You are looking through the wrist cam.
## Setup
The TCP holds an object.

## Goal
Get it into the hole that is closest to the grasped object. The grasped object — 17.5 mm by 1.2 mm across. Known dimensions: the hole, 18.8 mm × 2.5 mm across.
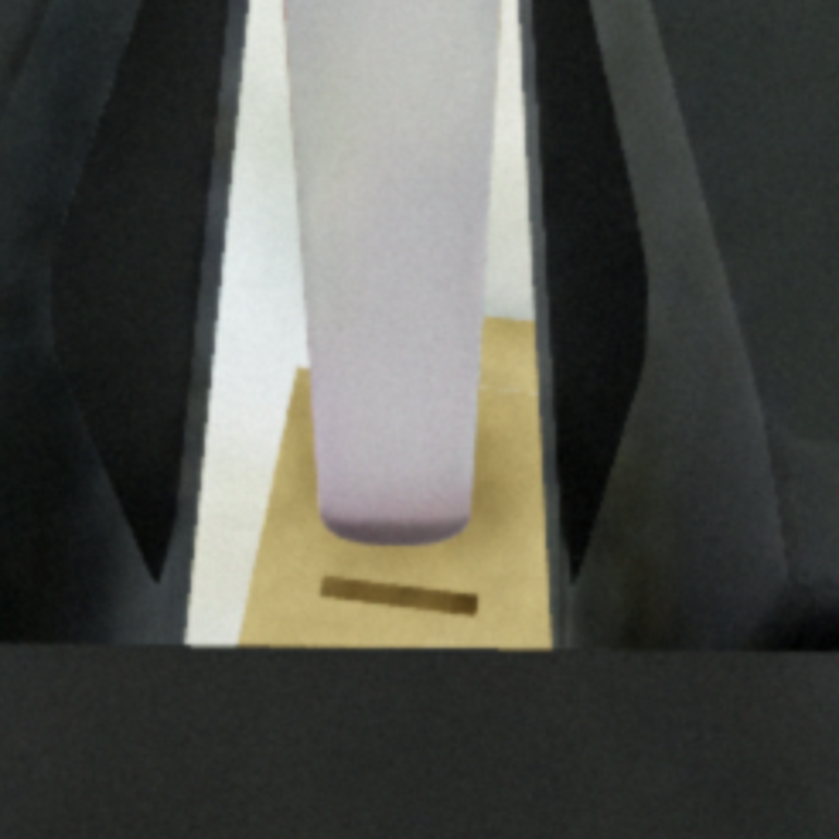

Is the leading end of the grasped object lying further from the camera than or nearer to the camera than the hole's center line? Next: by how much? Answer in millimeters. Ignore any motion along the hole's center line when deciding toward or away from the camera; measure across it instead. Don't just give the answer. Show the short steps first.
Leading end at (395, 541), hole at (398, 595)
Gap along the axis ≈ 1.9 mm
Pushed straight in, it lands at (396, 547)
Its miss has a component of 46.9 px further from the camera
Scale that way ≈ 8.36 px/mm
Offset = 46.9 / 8.36 = 5.6 mm
=> 5.6 mm further
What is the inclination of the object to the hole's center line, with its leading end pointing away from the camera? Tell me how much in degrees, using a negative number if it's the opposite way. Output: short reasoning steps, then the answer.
Leading end at (395, 541)
50 mm back along its center line: (394, 306)
If it were straight, that would be at (348, 366)
The difference has a component of 47.4 px further from the camera
At about 9.46 px/mm, that's 47.4 / 9.46 = 5.0 mm
Its tail end leans asin(5.0 / 50) = 6° that way, so its leading end points nearer to the camera
=> -6
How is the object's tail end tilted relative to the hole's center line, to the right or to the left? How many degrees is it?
7° right
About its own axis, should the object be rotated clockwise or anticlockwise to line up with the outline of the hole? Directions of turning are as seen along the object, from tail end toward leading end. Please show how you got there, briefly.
Across its leading end, its midline runs from (346, 541) to (444, 542)
Matched to the hole, that would run from (347, 534) to (444, 549)
So it's rolled about 8° anticlockwise
=> Clockwise
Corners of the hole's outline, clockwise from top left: (322, 575), (478, 595), (476, 616), (319, 596)
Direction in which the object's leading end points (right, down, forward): [-0.02, 0.69, 0.72]
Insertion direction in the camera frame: [0.06, 0.59, 0.80]
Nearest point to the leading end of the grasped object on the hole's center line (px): (397, 590)
